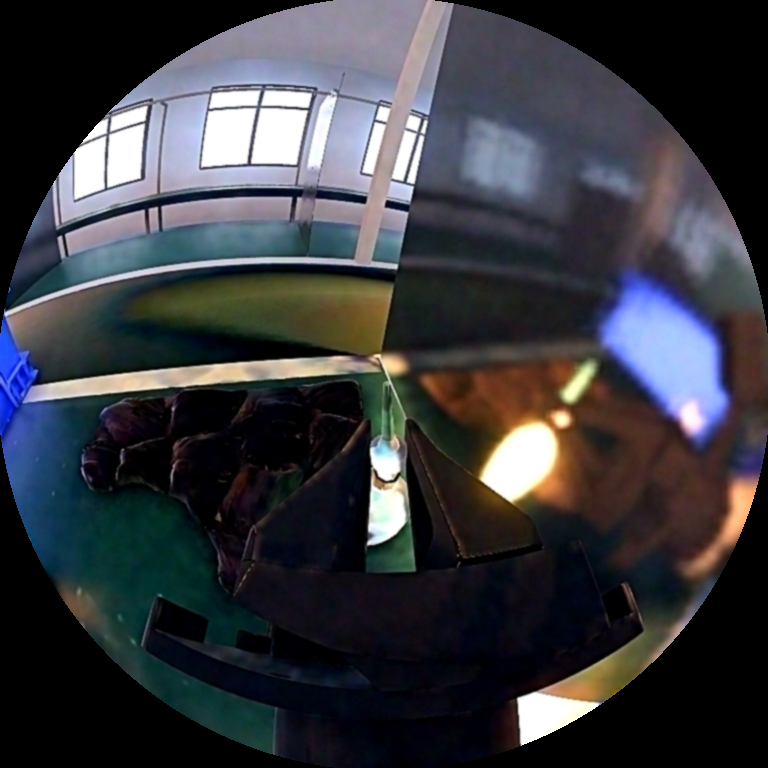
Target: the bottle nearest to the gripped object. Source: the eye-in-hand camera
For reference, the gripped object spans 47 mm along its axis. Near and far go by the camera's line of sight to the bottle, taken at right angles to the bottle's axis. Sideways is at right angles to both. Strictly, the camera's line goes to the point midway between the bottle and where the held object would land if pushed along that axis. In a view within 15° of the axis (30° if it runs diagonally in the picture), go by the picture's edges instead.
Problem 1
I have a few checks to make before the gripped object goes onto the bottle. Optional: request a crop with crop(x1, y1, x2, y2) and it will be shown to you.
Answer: crop(340, 410, 450, 520)
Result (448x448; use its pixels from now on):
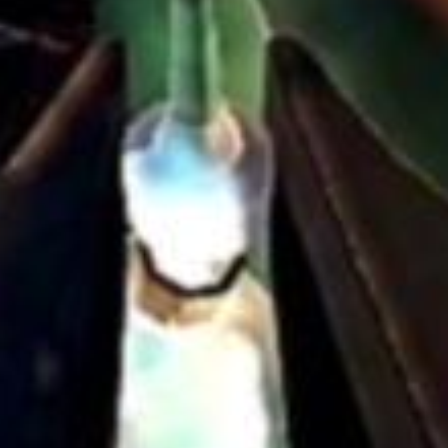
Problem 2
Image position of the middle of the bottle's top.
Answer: (191, 250)
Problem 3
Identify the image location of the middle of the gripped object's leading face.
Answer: (198, 201)
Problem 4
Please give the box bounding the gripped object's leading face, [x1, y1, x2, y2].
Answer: [124, 140, 273, 267]
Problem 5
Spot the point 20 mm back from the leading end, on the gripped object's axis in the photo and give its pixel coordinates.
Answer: (195, 96)
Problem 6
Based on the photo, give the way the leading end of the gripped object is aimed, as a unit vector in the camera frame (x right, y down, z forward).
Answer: [0.03, 0.72, 0.69]
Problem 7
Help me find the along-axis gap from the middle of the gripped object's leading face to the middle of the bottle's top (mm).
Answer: 2.3 mm
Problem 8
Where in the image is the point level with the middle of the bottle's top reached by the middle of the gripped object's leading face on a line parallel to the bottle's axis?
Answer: (193, 212)
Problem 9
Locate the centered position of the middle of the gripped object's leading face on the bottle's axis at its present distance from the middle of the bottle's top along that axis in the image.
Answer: (196, 240)
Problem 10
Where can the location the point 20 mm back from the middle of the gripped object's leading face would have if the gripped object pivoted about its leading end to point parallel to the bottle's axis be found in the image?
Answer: (248, 97)
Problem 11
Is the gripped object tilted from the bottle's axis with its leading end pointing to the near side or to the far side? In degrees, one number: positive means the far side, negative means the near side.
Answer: +6
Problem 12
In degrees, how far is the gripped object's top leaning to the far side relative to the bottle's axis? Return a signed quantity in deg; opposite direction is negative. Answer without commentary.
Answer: -6
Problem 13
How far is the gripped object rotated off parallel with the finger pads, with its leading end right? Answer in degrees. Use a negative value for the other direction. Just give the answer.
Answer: +1
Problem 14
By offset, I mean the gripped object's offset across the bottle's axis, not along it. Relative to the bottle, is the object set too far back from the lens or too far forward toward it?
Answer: Too far back from the lens, 4.6 mm.
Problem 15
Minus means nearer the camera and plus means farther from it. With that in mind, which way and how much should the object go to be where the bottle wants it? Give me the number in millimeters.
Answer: -4.6 mm
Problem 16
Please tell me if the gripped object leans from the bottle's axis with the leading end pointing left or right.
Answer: Right
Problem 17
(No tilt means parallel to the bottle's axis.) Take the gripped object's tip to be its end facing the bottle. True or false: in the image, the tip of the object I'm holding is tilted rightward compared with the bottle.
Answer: True
